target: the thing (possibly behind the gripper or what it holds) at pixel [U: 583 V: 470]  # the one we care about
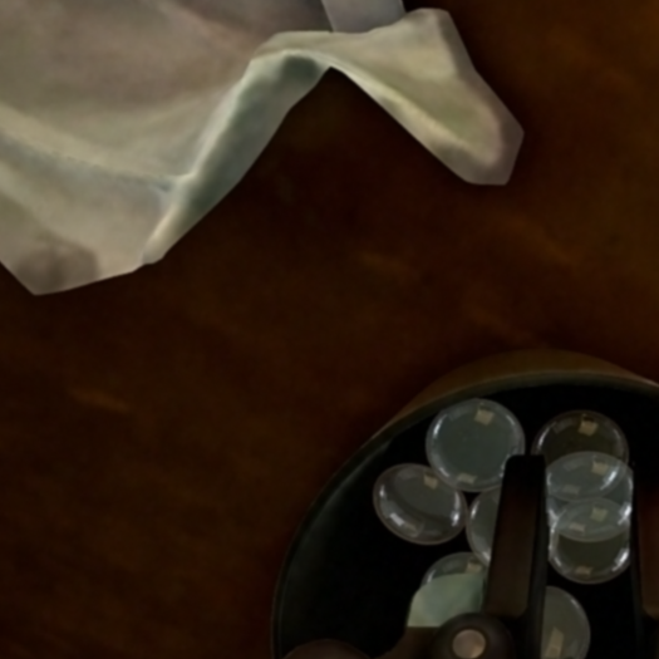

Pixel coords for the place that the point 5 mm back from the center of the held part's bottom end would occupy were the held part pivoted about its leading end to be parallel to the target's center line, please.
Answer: (592, 498)
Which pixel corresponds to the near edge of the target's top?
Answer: (576, 443)
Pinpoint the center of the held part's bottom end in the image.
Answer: (588, 485)
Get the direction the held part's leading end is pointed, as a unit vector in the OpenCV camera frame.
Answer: [0.09, -0.58, 0.81]
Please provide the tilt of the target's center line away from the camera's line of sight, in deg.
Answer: 28°
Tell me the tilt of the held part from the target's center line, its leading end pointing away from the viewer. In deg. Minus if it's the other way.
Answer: -10
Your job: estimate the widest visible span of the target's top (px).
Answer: 60 px
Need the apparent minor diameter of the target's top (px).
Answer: 53 px
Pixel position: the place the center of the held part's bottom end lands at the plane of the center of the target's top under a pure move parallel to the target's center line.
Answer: (585, 472)
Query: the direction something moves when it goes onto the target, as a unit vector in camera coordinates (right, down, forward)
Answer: [-0.05, -0.40, 0.92]
